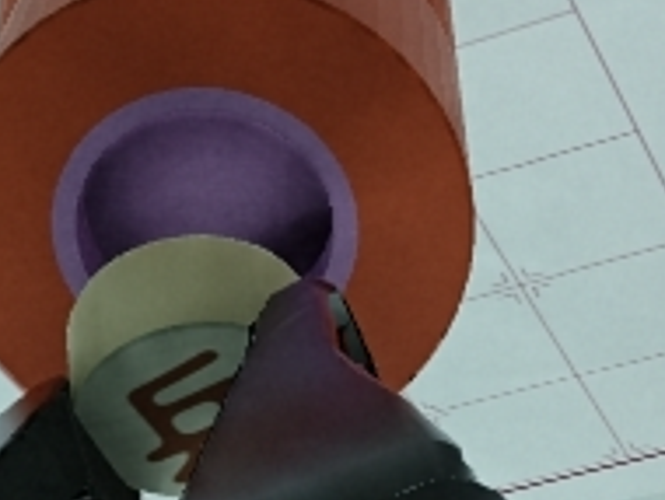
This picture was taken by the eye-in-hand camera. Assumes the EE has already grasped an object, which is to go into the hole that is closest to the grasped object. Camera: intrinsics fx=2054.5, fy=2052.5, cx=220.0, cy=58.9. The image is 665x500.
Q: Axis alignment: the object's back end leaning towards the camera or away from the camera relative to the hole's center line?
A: Away
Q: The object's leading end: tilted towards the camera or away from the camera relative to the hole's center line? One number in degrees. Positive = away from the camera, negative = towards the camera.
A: -16
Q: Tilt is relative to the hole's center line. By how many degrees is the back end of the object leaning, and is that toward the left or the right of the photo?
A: 11°, toward the right.
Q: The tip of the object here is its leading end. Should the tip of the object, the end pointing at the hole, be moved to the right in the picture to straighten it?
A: Yes
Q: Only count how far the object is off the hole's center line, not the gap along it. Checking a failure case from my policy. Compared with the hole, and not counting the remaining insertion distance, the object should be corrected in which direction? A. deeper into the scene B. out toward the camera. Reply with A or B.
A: B
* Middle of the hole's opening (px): (204, 230)
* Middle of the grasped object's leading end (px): (191, 322)
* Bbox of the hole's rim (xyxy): [75, 110, 333, 345]
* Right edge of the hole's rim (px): (332, 252)
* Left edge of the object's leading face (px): (67, 318)
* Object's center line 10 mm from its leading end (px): (198, 395)
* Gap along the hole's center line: 14 mm
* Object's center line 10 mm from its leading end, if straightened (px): (182, 370)
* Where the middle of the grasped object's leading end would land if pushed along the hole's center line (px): (201, 259)
